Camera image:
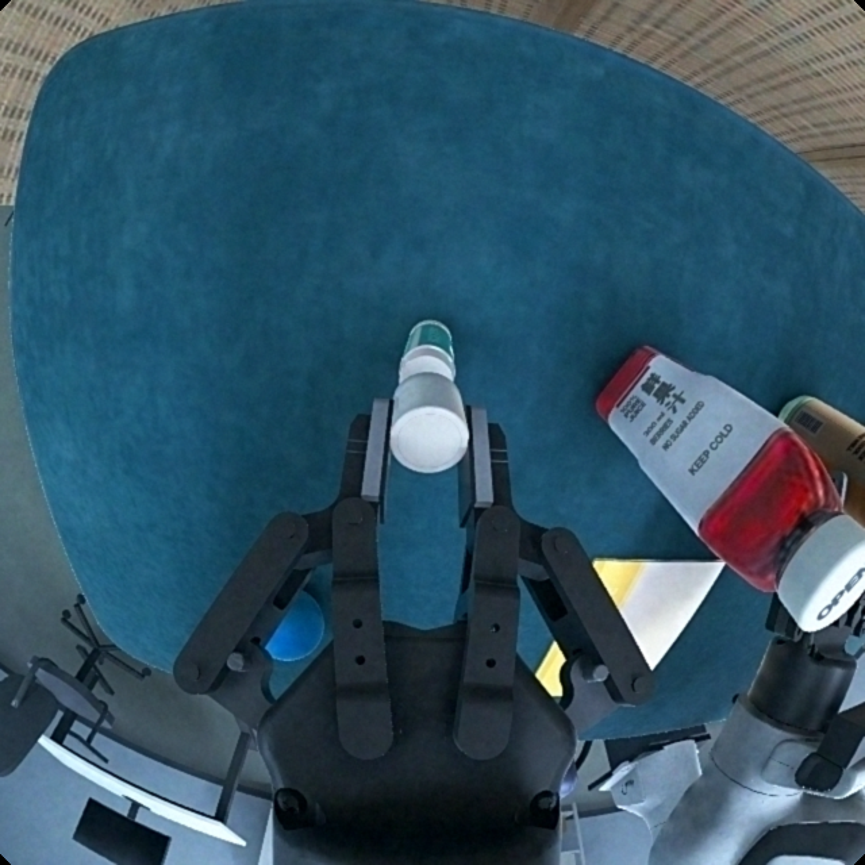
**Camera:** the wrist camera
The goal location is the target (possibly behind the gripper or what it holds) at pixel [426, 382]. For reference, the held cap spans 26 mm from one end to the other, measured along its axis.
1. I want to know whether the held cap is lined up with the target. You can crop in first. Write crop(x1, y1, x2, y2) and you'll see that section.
crop(380, 320, 520, 460)
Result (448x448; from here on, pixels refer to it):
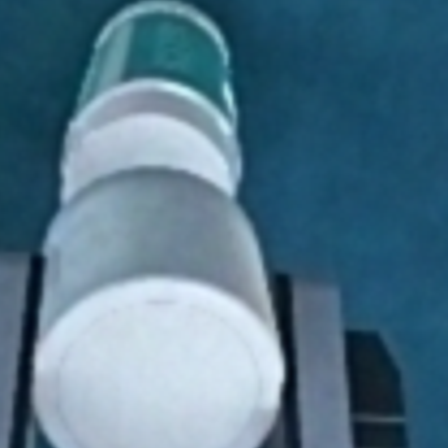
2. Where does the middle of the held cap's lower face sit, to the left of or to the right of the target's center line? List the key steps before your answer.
Leading end at x=150, y=265, target at x=147, y=199
Gap along the axis ≈ 17.7 mm
Pushed straight on, it lands at x=154, y=217
Its miss has a component of 9.0 px to the right
Scale that way ≈ 7.87 px/mm
Offset = 9.0 / 7.87 = 1.1 mm
Answer: Right
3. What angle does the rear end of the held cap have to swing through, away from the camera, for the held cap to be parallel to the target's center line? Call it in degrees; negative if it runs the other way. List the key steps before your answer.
If it were straight, the held cap would be seen about 20° from end-on
It's seen about 28° from end-on
Its rear end leans 28 - 20 = 8° further from the camera, so its leading end points nearer to the camera
Answer: -8
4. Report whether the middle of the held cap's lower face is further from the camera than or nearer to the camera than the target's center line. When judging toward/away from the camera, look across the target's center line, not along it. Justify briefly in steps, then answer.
Leading end at x=150, y=265, target at x=147, y=199
Gap along the axis ≈ 17.7 mm
Pushed straight on, it lands at x=154, y=217
Its miss has a component of 18.0 px further from the camera
Scale that way ≈ 7.55 px/mm
Offset = 18.0 / 7.55 = 2.4 mm
Answer: Further
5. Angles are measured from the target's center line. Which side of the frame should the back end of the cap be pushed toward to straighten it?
Left
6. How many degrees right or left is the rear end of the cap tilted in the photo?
4° right.
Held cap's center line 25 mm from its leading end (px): x=158, y=386
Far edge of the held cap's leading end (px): x=139, y=359
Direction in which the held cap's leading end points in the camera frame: [-0.04, -0.53, 0.84]
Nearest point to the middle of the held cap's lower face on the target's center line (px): x=142, y=245
